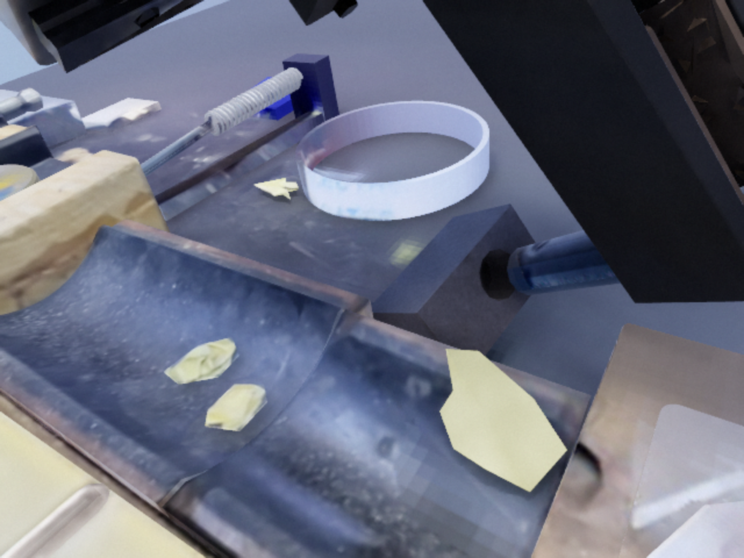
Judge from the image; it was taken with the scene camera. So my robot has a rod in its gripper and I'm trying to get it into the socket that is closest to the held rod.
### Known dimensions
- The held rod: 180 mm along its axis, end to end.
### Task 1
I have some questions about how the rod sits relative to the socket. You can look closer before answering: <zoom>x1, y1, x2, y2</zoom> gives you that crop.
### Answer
<zoom>450, 170, 640, 360</zoom>
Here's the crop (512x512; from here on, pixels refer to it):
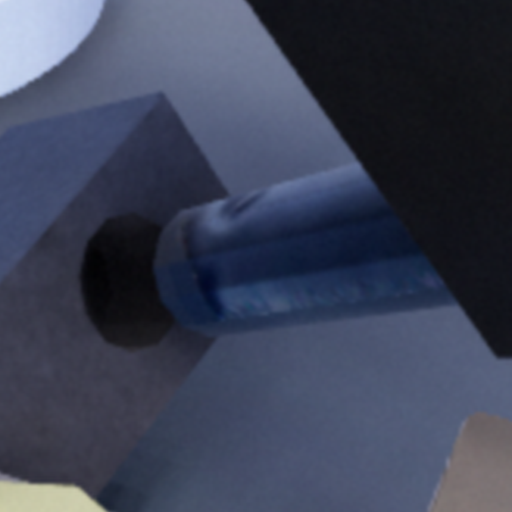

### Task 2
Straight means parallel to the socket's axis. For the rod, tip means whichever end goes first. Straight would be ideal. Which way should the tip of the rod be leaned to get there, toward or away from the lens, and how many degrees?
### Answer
Toward the lens, 10°

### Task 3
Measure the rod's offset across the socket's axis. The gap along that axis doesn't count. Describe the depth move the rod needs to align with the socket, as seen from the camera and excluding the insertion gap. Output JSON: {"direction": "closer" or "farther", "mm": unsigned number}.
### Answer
{"direction": "closer", "mm": 7}

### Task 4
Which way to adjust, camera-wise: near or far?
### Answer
Near.

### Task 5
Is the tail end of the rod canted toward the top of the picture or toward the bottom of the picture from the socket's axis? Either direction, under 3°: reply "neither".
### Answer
up

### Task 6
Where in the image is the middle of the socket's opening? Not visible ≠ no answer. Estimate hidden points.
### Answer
[132, 282]

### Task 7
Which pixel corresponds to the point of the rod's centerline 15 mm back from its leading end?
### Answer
[305, 251]

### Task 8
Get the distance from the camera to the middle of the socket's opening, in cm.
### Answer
15.5 cm

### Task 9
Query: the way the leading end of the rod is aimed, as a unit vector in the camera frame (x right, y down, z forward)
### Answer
[-0.34, 0.11, 0.93]

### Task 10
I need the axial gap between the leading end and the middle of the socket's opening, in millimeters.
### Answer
4 mm

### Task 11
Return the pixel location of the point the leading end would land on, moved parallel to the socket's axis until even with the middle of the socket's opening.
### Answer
[179, 273]
